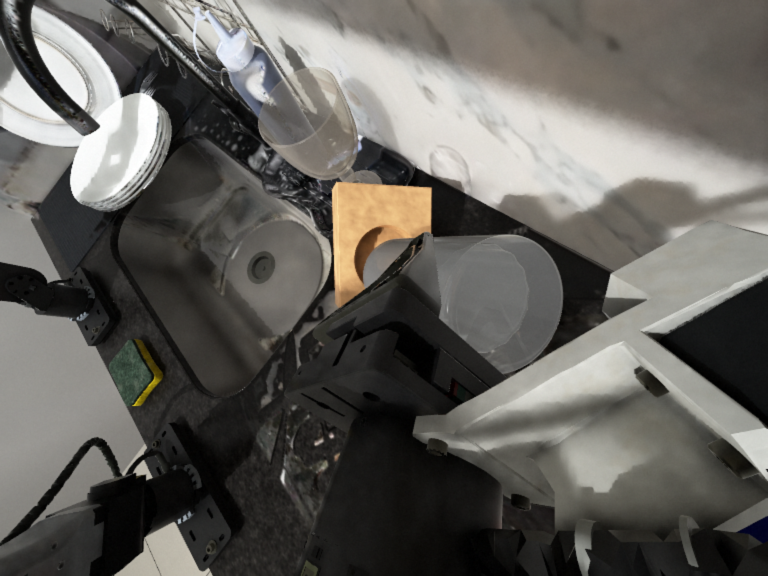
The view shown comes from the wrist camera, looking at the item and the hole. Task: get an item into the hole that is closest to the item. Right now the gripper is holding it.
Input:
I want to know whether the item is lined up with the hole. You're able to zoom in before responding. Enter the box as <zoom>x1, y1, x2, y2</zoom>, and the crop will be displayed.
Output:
<zoom>320, 180, 560, 420</zoom>
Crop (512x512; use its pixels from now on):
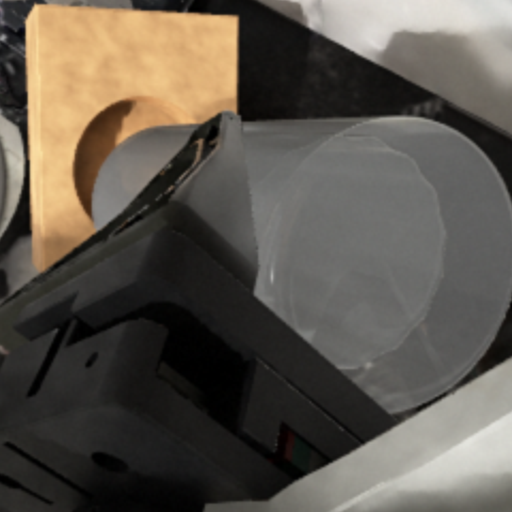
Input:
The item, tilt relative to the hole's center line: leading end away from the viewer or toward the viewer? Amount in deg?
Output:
0°
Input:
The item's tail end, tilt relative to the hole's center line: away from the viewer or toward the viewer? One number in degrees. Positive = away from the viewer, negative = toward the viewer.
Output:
0
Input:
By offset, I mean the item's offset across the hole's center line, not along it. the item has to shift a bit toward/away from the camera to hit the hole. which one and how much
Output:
away, 1.7 mm
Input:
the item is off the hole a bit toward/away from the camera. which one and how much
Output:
toward, 1.7 mm
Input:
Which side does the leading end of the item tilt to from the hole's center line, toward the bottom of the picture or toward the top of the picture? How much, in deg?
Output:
Up, 1°
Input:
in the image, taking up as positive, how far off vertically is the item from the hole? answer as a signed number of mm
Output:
-13.3 mm
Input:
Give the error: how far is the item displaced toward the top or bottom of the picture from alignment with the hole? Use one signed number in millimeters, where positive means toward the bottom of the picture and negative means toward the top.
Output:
+13.3 mm
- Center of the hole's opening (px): [145, 170]
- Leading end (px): [167, 203]
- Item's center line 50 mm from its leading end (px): [215, 217]
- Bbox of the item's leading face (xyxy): [91, 124, 238, 280]
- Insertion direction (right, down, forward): [-0.29, -0.12, 0.95]
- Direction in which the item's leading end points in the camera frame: [-0.28, -0.14, 0.95]
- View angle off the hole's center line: 17°
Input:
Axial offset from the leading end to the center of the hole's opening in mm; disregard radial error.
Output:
Can't tell exactly from this far: about 39 to 70 mm. A closer look would help.
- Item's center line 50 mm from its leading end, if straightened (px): [216, 214]
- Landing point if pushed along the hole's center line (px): [137, 197]
